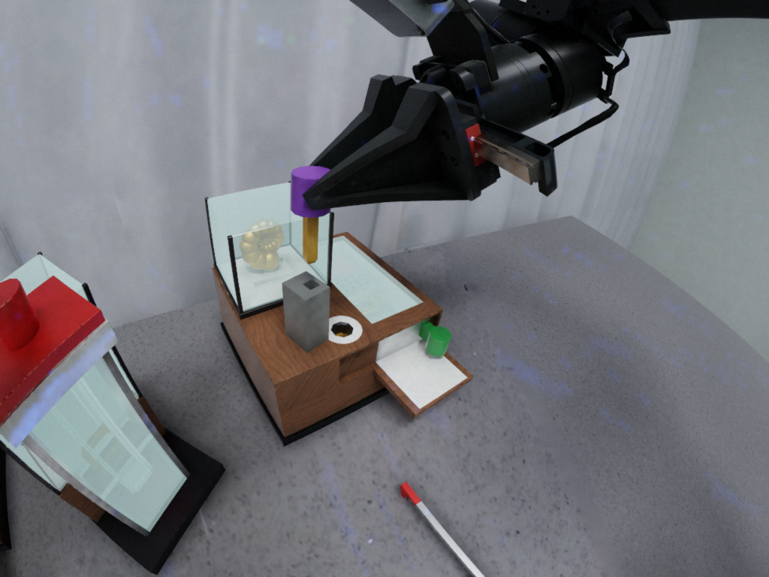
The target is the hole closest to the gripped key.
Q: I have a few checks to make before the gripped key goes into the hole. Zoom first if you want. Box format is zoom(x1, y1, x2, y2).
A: zoom(260, 200, 370, 310)
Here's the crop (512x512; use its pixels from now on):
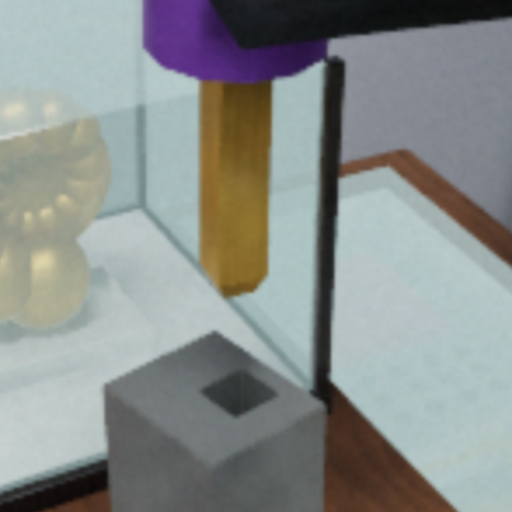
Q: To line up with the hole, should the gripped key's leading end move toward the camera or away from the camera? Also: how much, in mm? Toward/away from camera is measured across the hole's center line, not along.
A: Toward, 0.2 mm
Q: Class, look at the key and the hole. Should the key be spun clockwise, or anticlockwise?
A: anticlockwise
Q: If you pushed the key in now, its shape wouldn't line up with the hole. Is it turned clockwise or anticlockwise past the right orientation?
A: It's turned clockwise past it.
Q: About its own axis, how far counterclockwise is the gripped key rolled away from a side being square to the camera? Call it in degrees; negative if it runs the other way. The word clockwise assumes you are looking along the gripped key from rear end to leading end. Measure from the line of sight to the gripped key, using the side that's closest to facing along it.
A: 24
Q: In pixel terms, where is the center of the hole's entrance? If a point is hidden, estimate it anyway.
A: [238, 392]
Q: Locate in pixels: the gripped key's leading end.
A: [233, 288]
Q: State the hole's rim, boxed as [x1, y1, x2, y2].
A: [197, 368, 280, 418]
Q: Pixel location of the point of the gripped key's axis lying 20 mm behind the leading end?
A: [234, 153]
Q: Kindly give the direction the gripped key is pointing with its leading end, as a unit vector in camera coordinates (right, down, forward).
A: [-0.12, 0.79, 0.59]
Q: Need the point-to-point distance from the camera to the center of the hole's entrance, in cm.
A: 22.3 cm
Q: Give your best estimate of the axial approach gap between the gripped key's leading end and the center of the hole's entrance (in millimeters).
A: 17.0 mm
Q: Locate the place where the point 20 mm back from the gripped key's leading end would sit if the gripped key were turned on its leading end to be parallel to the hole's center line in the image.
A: [234, 153]
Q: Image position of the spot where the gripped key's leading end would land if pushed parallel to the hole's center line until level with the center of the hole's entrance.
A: [233, 392]
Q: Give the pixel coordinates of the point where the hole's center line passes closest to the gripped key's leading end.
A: [238, 288]
